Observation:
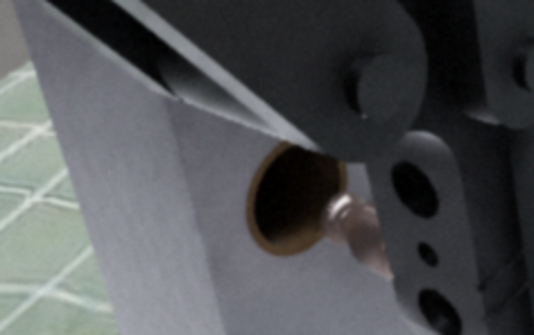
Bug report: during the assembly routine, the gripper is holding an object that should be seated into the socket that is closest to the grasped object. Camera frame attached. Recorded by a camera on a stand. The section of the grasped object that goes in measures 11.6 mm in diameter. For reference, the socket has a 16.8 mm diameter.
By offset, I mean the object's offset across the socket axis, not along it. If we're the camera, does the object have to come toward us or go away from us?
toward us
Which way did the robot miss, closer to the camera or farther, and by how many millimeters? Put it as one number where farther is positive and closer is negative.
+4.2 mm
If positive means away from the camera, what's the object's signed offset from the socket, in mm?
+4.2 mm
